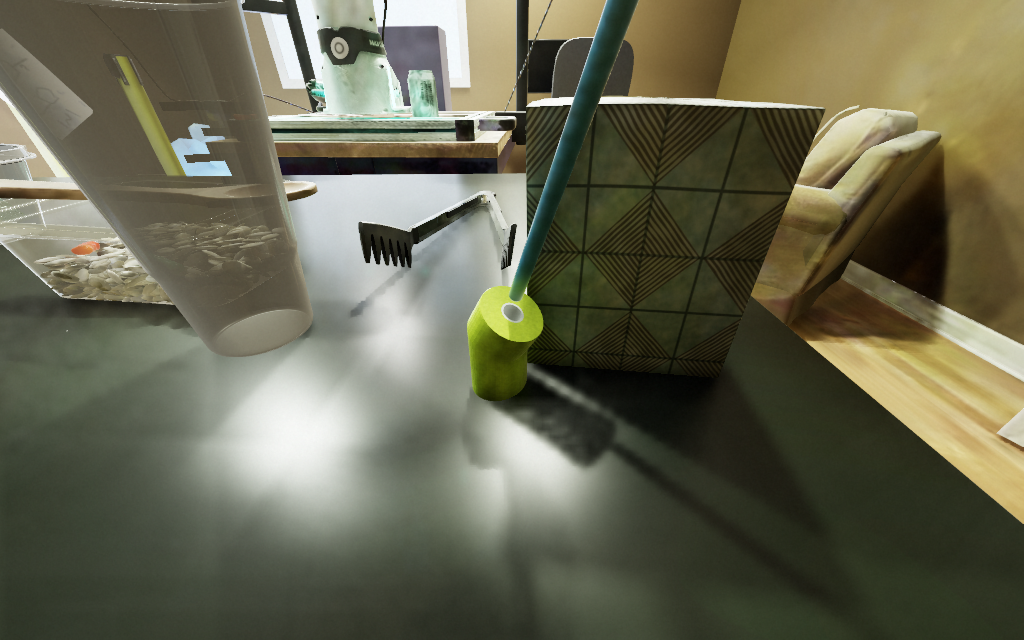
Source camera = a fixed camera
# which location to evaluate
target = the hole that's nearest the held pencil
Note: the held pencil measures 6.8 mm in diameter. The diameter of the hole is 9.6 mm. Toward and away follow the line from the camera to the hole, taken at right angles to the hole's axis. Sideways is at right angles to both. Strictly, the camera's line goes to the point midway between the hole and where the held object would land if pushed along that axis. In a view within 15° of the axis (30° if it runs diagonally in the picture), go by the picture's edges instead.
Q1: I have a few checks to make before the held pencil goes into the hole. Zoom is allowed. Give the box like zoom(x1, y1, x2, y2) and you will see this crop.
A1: zoom(460, 230, 560, 330)
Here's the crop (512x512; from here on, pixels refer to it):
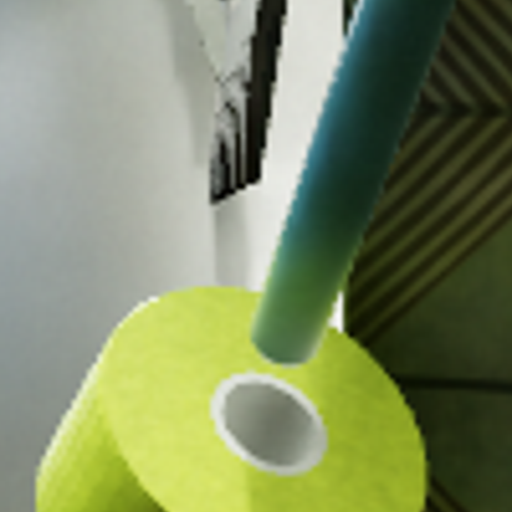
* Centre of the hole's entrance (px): (269, 422)
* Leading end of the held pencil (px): (282, 342)
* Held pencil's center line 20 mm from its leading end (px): (335, 196)
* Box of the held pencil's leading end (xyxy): [246, 313, 318, 372]
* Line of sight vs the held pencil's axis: 40 deg
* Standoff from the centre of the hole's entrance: 5.2 mm
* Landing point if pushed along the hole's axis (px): (260, 376)
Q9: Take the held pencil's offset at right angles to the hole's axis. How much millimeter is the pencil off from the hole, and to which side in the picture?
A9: 3.2 mm to the left
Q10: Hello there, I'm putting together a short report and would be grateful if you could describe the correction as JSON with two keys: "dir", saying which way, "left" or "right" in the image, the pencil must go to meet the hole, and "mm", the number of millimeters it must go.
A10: {"dir": "right", "mm": 3.2}
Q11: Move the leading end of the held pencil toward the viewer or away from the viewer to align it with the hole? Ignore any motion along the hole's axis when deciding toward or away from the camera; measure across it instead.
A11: Toward
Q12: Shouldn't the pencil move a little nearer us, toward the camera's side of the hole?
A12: Yes
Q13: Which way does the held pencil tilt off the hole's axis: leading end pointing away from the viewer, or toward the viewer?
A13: Away
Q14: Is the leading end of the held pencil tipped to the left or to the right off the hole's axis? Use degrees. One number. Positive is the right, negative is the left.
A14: 9
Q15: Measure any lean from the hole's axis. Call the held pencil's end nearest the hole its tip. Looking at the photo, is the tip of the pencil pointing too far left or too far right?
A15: It's pointing too far right.
